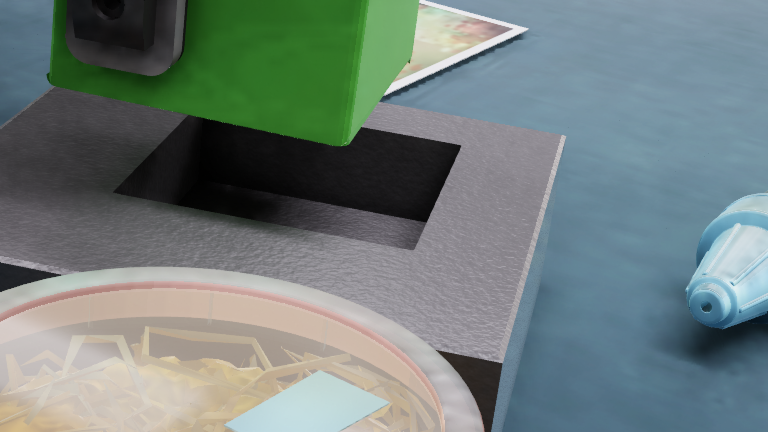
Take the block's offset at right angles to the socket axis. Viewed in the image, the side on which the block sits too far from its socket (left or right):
Left
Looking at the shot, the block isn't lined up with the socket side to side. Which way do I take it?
Right
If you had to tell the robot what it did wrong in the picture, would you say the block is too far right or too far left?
I'd say it's too far left.
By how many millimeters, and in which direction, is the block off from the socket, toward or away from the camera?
4 mm toward the camera
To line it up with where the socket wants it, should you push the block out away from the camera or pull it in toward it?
Push out
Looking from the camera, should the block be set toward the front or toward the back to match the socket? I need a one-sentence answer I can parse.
It should be set toward the back.
